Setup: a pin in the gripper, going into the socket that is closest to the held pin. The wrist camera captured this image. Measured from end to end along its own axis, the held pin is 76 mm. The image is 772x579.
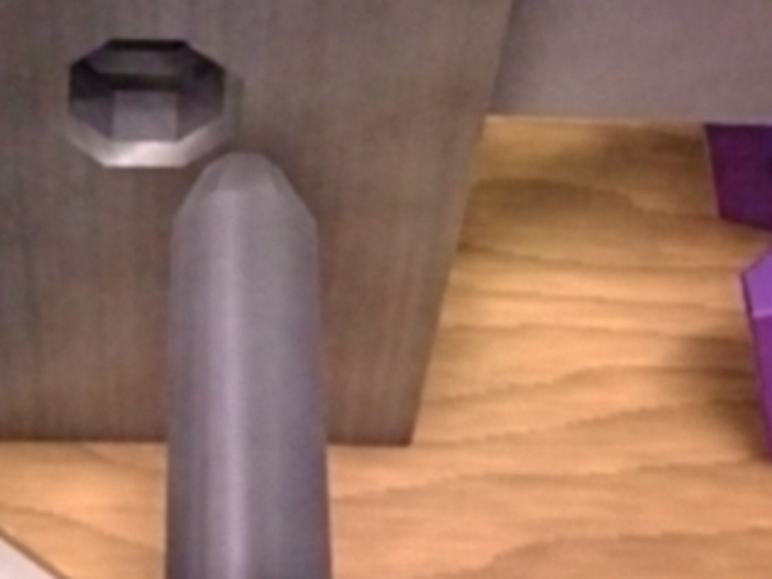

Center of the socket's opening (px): (147, 103)
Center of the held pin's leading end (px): (242, 175)
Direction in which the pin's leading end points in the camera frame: [-0.01, -0.70, 0.71]
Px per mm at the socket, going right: 17.3
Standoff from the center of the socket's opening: 3 mm
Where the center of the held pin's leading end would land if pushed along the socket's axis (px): (241, 136)
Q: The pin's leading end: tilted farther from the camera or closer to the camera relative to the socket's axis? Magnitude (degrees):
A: Farther, 5 deg
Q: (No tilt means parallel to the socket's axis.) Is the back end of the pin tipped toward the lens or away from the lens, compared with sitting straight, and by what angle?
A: Toward the lens, 5°
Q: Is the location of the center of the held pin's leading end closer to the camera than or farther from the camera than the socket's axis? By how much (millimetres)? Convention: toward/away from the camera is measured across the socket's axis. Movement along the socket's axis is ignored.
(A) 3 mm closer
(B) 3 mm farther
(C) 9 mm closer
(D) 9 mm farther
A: B
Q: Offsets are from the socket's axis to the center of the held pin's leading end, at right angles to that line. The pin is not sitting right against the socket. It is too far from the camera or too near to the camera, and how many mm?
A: Too far from the camera, by 3 mm.
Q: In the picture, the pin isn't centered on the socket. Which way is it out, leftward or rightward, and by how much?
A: Rightward, 6 mm
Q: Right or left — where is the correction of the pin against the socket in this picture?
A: Left
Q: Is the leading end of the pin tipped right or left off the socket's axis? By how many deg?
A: 0 deg
